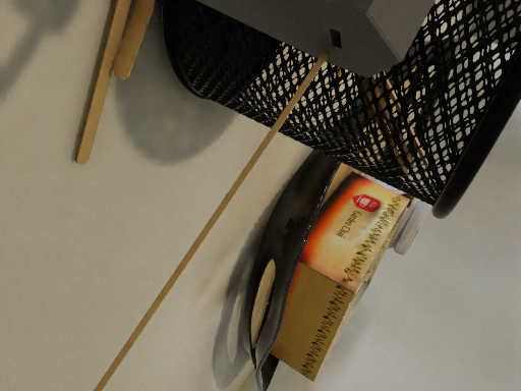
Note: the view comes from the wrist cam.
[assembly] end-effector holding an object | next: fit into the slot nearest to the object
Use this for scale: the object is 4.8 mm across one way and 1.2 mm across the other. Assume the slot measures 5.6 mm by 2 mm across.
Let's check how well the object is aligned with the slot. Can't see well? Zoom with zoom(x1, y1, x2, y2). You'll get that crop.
zoom(230, 0, 430, 200)
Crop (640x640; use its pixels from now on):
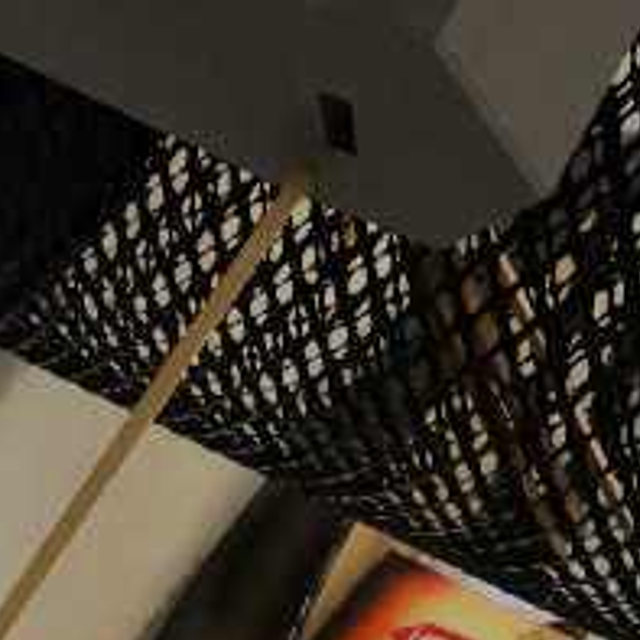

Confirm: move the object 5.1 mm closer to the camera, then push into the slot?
No. Swing the object's rear end 5° right, pivoting on its leading end. Turn it 21° counterclockwise, as seen from its rear end. Then make that move, and slide it straight in.
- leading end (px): [315, 159]
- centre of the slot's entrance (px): [337, 124]
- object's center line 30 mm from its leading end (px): [32, 579]
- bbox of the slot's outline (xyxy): [316, 89, 357, 156]
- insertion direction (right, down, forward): [0.49, -0.87, 0.07]

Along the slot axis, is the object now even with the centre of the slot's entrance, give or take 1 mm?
yes
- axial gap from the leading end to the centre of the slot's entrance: 0.1 mm
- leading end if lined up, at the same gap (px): [336, 126]
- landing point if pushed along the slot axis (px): [316, 157]
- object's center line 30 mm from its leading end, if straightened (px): [68, 601]
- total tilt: 5°
